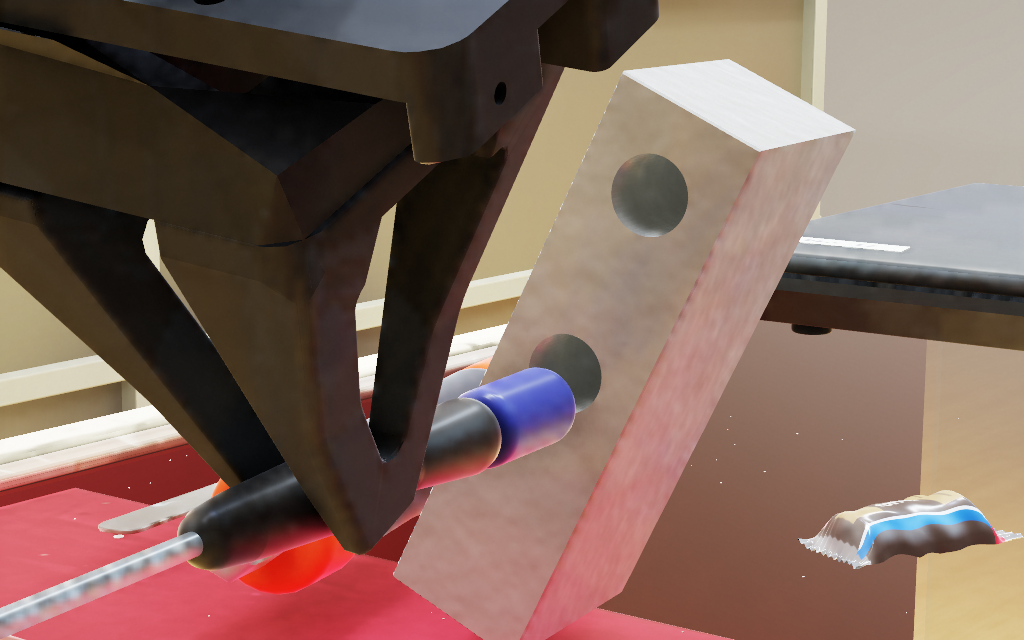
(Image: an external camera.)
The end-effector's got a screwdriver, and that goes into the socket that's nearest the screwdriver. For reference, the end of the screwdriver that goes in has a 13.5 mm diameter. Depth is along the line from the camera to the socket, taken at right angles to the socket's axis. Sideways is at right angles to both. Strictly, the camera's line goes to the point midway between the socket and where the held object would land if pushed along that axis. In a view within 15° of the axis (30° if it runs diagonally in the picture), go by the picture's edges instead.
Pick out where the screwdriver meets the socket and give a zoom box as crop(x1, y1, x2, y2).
crop(390, 240, 700, 550)
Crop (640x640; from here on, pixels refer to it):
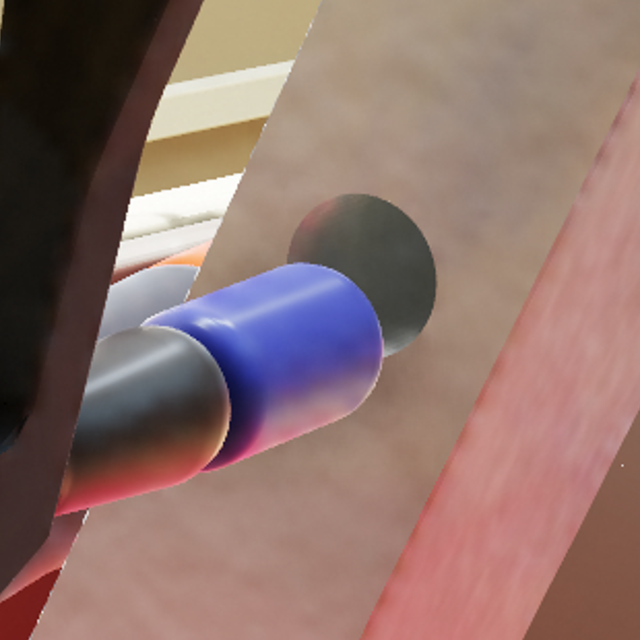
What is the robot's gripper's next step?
Shift the screwdriver 3.6 mm up in the image and 0.9 mm away from the camera. Then slide it straight in.
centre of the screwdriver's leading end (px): [319, 339]
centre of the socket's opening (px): [361, 276]
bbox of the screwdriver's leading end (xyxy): [250, 260, 389, 417]
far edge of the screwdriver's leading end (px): [256, 364]
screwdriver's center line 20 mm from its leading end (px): [202, 386]
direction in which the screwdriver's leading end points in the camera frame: [0.48, -0.15, 0.86]
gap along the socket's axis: 12.6 mm
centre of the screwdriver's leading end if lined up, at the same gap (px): [294, 302]
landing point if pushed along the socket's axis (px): [385, 312]
